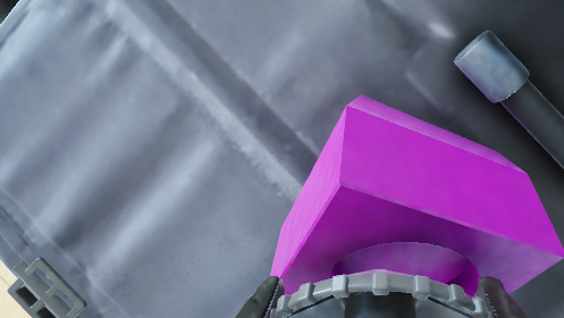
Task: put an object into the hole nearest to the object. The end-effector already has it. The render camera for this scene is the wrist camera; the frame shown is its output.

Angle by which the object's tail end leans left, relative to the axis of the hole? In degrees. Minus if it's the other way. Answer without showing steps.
0

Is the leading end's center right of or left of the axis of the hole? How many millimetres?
left, 7 mm

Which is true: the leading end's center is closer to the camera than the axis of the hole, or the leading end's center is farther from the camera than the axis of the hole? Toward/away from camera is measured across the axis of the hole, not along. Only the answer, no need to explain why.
closer

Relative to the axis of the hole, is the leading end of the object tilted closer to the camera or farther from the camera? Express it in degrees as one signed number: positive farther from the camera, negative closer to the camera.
-2

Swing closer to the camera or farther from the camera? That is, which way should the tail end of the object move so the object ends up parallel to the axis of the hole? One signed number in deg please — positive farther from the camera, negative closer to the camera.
-2
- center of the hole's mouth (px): (403, 285)
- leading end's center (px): (379, 279)
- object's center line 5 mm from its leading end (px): (379, 298)
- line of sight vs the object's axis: 64°
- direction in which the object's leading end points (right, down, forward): [0.03, -0.63, 0.78]
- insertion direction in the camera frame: [0.03, -0.60, 0.80]
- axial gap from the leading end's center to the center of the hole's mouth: 3 mm
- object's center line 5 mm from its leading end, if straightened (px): (379, 298)
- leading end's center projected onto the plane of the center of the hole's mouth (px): (379, 268)
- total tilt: 2°
